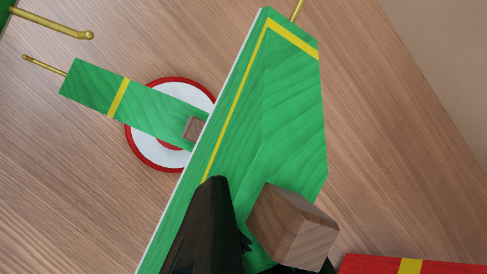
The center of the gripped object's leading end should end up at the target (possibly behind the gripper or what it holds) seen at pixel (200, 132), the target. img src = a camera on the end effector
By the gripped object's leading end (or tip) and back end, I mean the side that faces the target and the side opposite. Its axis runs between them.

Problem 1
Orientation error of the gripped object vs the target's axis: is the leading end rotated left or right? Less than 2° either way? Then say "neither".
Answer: left
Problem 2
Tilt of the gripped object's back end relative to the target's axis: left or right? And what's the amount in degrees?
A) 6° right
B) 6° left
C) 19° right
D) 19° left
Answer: A
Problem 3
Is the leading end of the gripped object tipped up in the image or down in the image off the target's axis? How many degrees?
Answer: 11° up
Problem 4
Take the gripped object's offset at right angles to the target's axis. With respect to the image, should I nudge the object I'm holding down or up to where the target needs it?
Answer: up
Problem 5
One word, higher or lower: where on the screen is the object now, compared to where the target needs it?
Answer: lower
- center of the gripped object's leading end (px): [220, 157]
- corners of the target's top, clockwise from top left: [194, 116], [215, 126], [205, 147], [184, 137]
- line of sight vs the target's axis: 9°
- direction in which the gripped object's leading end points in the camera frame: [-0.38, -0.25, 0.89]
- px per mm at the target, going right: 1.8
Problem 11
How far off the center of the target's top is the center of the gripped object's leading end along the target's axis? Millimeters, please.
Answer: Can't tell exactly from nearly end-on: probably 27 to 45 mm. A side view would settle it.
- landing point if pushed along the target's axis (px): [206, 148]
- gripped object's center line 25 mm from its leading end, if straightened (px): [235, 165]
